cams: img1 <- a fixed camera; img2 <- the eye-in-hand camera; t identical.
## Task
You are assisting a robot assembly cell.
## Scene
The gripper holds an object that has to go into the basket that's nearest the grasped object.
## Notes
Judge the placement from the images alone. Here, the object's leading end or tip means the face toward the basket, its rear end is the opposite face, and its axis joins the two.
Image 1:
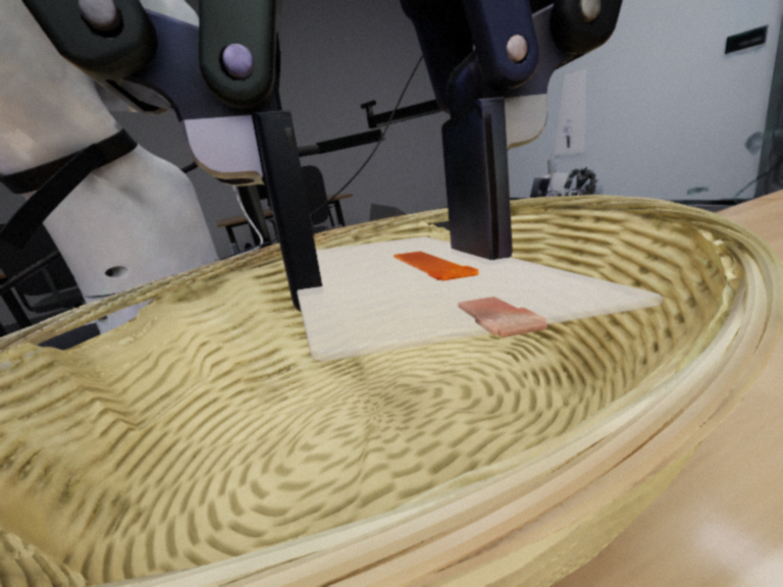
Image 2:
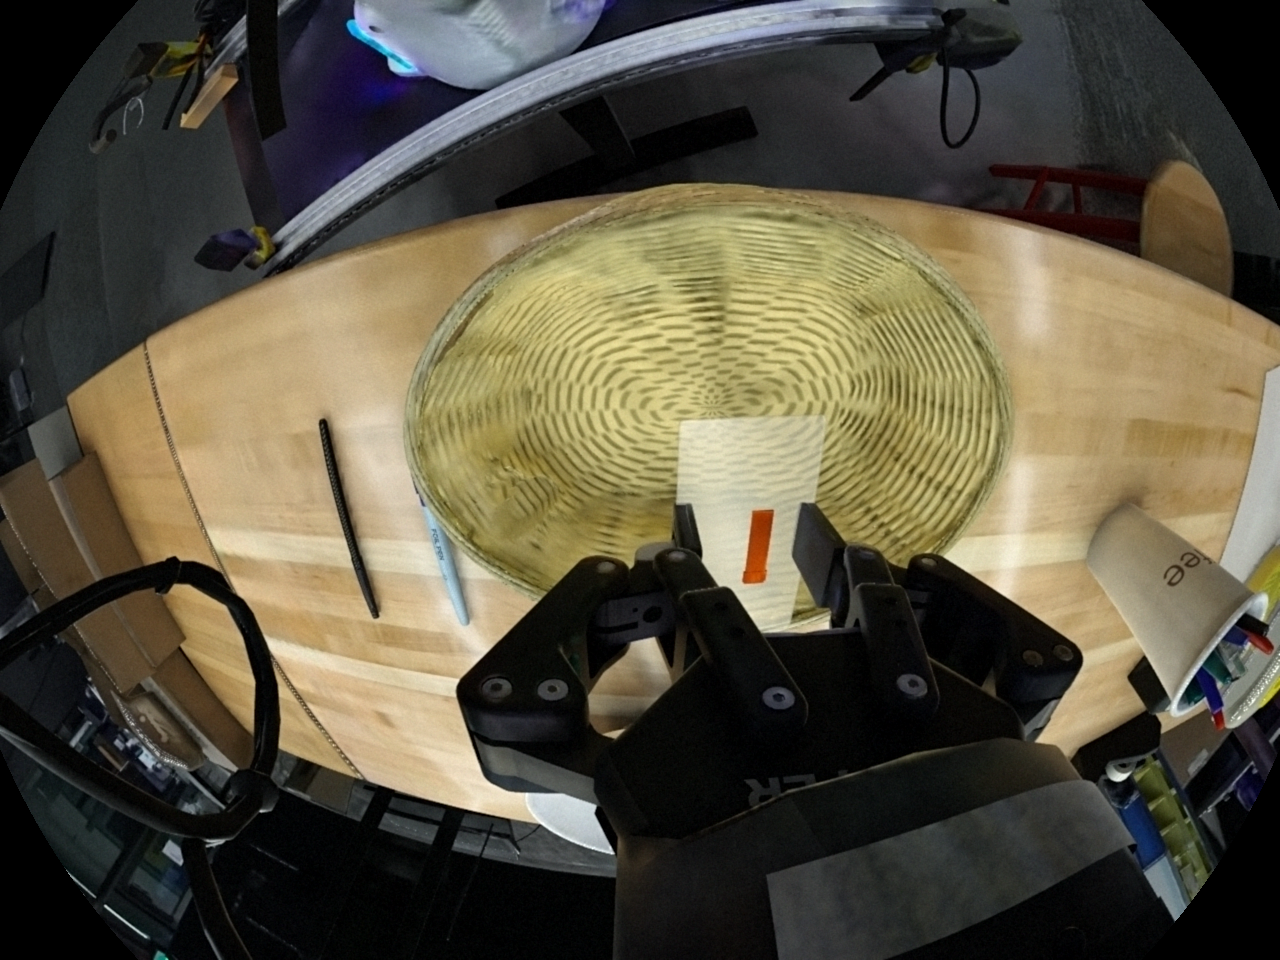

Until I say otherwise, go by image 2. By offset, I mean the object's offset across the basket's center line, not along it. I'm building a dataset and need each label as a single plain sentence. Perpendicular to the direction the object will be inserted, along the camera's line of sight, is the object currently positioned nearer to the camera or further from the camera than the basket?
It is positioned further from the camera.
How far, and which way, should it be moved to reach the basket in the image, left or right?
5.2 mm left
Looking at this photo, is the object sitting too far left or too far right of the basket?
It's sitting too far right.
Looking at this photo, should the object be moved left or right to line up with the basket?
It should be moved left.
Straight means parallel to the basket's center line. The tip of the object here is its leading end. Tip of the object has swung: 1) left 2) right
1
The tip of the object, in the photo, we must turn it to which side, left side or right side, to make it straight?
right
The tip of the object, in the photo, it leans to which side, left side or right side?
left
